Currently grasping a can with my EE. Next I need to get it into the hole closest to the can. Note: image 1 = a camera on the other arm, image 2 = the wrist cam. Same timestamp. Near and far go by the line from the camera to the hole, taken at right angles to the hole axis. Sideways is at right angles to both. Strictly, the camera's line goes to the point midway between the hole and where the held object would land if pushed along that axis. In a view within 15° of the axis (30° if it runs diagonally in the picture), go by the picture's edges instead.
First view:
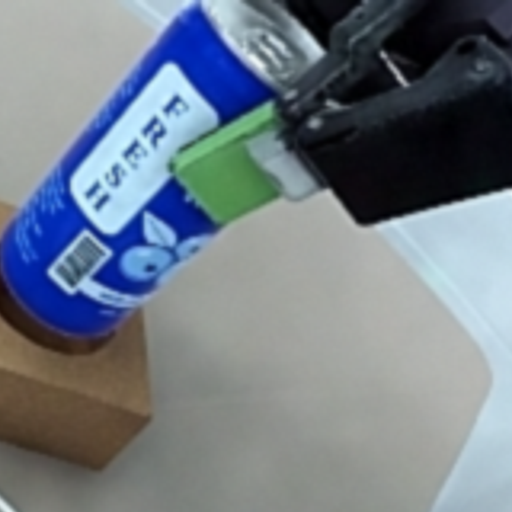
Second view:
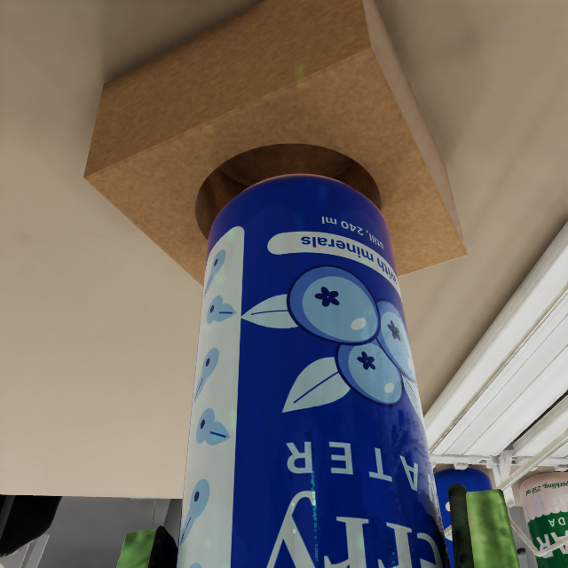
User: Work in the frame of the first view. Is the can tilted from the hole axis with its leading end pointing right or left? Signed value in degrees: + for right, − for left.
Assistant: -6

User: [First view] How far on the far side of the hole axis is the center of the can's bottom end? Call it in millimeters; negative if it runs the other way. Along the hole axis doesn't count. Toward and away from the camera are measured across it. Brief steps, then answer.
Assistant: The first view: leading end at (55, 283), hole at (49, 293)
The second view: leading end at (298, 235), hole at (288, 214)
Let g be the gap along the axis, d the offset away from the first view's camera, and s the offset to the right in the first view
s ≈ -0.4 mm
In the first view it looks 4.5 mm out along the axis: 0.75 g + 0.66 d = 4.5
In the second view it looks 2.6 mm across the axis (right is positive): -1.0 d = 2.6
Solving: g = 8.3 mm, d = -2.6 mm
Answer: -2.6

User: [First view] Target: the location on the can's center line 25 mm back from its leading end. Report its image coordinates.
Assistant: (91, 244)

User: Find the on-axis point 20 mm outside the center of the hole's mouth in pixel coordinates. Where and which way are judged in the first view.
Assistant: (72, 260)

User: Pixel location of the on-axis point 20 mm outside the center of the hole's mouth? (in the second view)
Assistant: (290, 267)

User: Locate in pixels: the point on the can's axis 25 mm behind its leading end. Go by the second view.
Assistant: (300, 300)

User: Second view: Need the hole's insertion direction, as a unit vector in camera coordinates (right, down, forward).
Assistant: [-0.03, -0.81, 0.59]

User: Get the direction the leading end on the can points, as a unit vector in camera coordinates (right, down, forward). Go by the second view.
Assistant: [-0.01, -0.74, 0.67]

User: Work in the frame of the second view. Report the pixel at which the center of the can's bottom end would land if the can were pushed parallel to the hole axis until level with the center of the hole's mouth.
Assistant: (297, 214)

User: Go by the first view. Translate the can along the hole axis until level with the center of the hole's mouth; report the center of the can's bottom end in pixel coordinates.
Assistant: (46, 296)

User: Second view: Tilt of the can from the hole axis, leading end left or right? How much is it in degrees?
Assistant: 1° right
